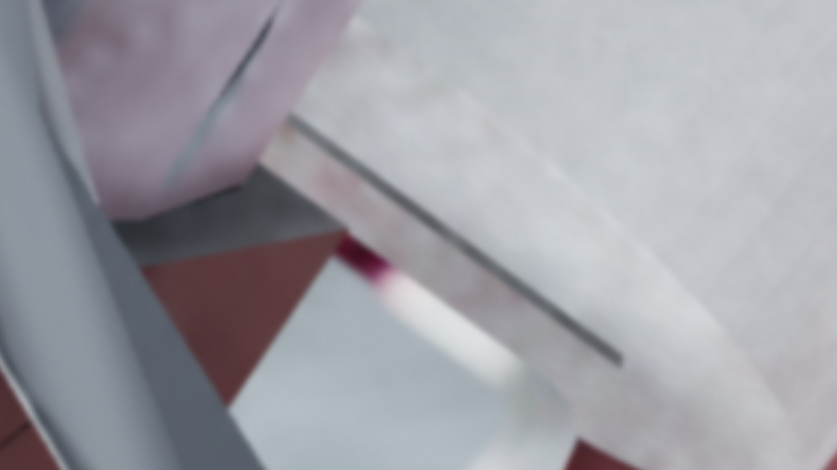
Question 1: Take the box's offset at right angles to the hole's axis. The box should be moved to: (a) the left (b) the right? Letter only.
a
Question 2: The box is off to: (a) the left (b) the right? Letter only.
b
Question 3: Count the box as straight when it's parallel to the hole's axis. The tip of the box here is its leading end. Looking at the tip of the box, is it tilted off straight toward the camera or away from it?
Toward
